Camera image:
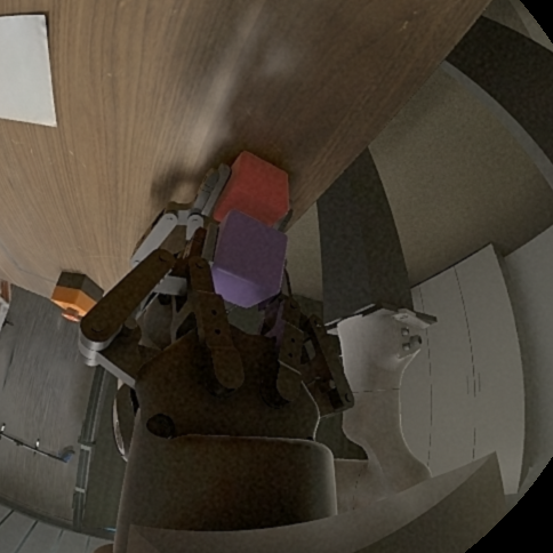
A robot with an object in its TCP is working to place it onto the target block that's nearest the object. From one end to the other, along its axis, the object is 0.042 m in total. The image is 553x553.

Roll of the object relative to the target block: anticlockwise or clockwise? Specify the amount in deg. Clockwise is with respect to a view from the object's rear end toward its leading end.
anticlockwise, 3°
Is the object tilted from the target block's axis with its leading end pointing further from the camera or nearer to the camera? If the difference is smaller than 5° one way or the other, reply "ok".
ok
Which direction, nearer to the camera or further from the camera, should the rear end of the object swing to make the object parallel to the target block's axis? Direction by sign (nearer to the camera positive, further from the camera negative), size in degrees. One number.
0
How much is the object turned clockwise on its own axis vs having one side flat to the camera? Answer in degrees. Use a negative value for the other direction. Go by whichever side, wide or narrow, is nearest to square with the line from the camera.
19
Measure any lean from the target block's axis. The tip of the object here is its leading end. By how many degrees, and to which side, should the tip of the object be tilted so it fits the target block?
7° to the left
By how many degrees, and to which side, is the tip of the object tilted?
7° to the right
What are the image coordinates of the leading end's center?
(247, 235)
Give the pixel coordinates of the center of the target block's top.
(249, 215)
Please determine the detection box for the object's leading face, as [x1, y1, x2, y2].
[209, 205, 289, 258]
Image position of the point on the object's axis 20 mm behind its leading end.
(240, 260)
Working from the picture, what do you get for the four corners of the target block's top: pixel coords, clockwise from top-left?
(238, 187), (289, 212), (258, 238), (212, 219)
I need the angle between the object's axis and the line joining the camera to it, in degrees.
55°
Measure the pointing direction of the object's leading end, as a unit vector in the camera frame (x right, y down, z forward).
[0.24, -0.82, 0.51]
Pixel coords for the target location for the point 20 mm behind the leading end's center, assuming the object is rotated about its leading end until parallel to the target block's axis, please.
(244, 260)
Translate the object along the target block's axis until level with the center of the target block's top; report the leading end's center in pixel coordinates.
(249, 215)
